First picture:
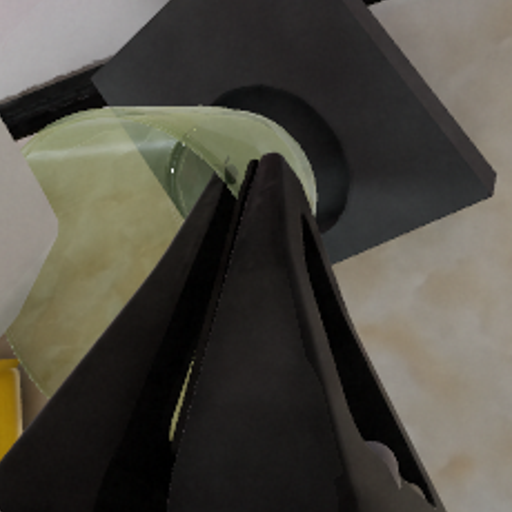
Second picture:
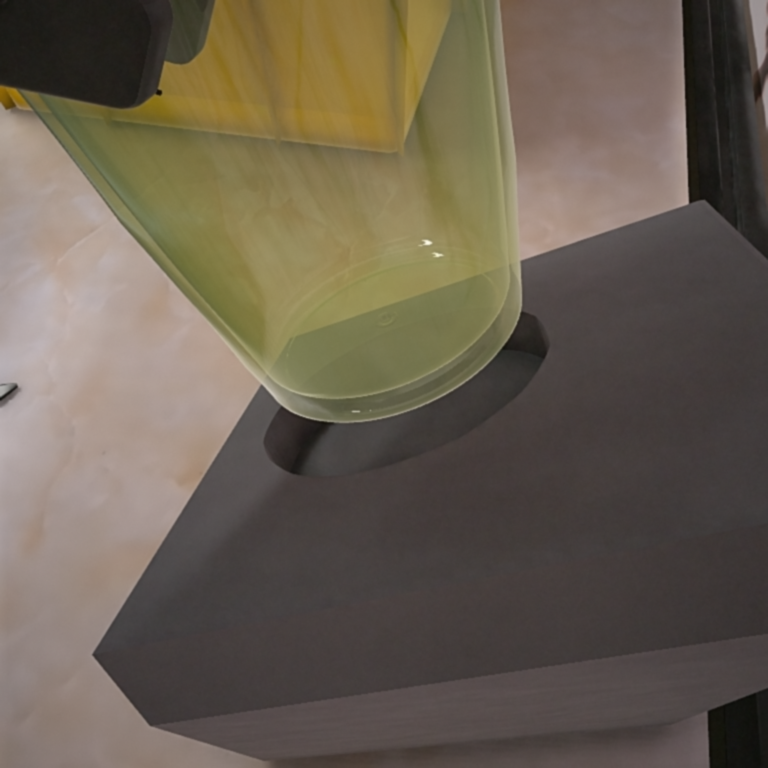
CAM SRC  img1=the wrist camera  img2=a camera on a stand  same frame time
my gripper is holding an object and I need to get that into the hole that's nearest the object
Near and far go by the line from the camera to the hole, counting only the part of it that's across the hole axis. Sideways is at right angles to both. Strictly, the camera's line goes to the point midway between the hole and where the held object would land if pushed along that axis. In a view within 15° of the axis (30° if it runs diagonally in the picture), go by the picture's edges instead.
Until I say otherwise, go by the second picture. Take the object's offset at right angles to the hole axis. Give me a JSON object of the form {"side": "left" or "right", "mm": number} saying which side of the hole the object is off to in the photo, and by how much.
{"side": "right", "mm": 2.3}
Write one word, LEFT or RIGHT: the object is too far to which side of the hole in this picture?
RIGHT
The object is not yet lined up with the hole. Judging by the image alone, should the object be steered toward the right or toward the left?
Toward the left
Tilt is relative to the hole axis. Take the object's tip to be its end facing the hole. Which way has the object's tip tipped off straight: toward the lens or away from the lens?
Away from the lens, by 13.7°.
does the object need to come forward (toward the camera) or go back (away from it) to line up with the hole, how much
forward, 10.9 mm
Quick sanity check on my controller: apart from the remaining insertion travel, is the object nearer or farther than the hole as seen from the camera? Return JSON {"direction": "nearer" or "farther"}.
{"direction": "farther"}
